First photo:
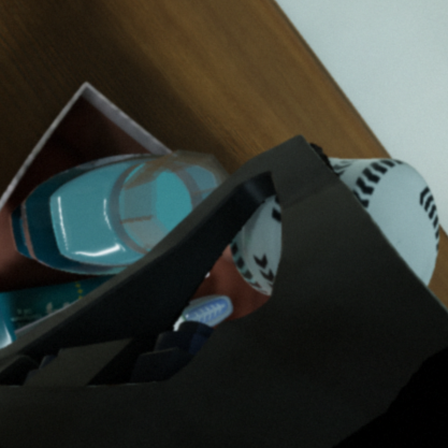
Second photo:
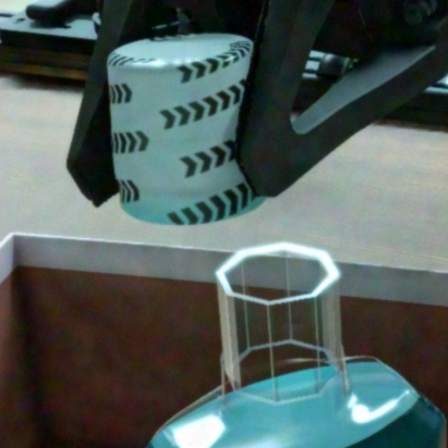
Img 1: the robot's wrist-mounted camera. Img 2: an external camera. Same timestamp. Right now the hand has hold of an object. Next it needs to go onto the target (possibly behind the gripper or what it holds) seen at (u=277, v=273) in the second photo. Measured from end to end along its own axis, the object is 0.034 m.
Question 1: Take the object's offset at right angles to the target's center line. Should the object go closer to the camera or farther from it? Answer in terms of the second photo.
Closer
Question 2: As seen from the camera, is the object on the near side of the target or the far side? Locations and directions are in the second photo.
far
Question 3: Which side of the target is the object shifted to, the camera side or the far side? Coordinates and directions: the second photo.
The far side, 4.8 mm.
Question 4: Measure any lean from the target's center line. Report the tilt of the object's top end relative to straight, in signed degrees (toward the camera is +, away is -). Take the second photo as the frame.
-8°
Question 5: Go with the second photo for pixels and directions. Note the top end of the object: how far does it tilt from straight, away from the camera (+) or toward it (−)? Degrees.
8°
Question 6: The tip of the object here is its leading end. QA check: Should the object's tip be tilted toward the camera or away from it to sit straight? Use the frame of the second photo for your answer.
The tip should be tilted 8° away from the camera.
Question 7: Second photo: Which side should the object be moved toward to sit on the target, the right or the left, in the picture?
right
